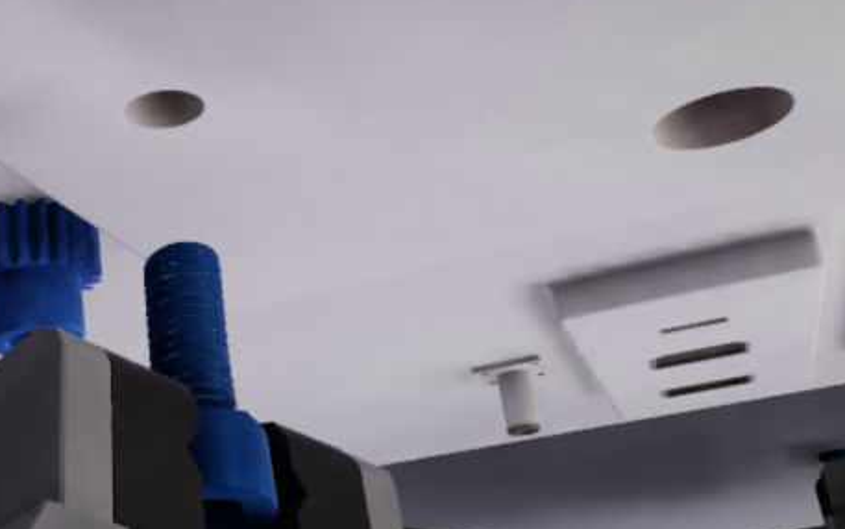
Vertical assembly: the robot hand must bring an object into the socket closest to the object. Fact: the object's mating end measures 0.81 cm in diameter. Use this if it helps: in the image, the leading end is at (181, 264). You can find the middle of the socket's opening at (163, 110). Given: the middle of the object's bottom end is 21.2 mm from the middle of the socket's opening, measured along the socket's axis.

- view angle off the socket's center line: 62°

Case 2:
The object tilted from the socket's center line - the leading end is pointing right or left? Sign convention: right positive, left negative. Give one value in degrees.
0
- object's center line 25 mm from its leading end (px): (202, 488)
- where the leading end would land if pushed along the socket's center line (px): (162, 82)
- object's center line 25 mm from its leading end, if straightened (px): (206, 512)
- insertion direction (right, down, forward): [-0.10, -0.92, 0.39]

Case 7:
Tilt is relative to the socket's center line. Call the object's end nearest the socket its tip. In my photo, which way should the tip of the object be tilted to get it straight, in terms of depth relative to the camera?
Toward the camera

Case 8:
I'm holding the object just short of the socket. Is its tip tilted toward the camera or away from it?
Away from the camera.
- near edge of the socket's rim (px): (161, 91)

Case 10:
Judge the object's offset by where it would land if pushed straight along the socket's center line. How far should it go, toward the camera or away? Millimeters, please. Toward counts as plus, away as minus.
-6.7 mm

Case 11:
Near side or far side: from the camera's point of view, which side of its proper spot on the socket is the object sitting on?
Near side
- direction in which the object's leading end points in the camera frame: [-0.08, -0.77, 0.63]
